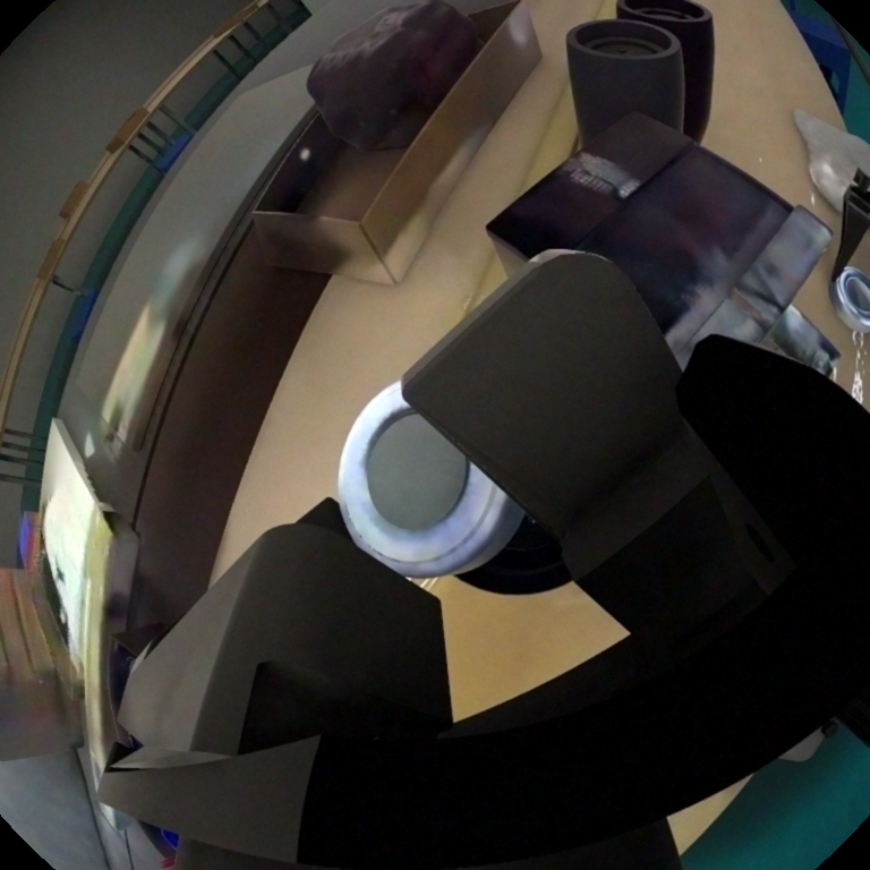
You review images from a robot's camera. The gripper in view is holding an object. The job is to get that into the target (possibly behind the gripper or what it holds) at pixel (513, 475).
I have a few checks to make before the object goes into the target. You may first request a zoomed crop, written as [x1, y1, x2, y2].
[230, 200, 680, 650]
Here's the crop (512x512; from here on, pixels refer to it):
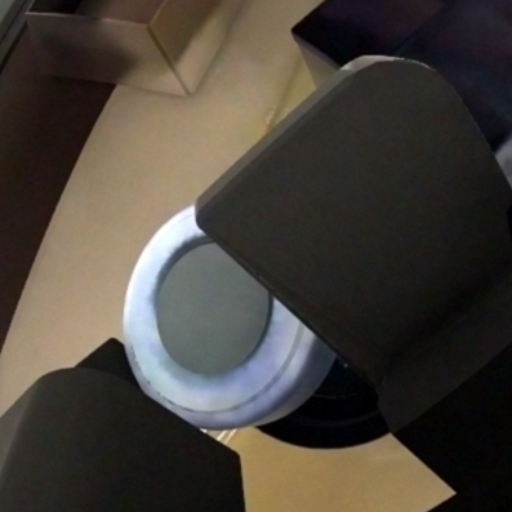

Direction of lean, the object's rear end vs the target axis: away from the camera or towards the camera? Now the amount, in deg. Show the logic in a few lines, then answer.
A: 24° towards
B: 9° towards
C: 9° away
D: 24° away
Leading end at x=237, y=315
10 mm back along its center line: x=217, y=310
If it were straight, that would be at x=222, y=312
The difference has a component of 5.9 px away from the camera
At about 3.64 px/mm, that's 5.9 / 3.64 = 1.6 mm
Its rear end leans asin(1.6 / 10) = 9° that way, so its leading end points towards the camera
Answer: C

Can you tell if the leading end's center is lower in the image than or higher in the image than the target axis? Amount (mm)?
8.1 mm lower

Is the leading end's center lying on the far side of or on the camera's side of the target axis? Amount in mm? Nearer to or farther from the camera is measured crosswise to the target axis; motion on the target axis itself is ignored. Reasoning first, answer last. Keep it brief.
Leading end at x=237, y=315, target at x=322, y=313
Gap along the axis ≈ 5.9 mm
Pushed straight in, it lands at x=245, y=317
Its miss has a component of 71.7 px away from the camera
Scale that way ≈ 3.48 px/mm
Offset = 71.7 / 3.48 = 20.6 mm
Answer: 20.6 mm to the far side

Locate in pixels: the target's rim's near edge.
x=432, y=348

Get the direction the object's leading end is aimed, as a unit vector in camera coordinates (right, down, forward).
[0.51, 0.23, 0.83]
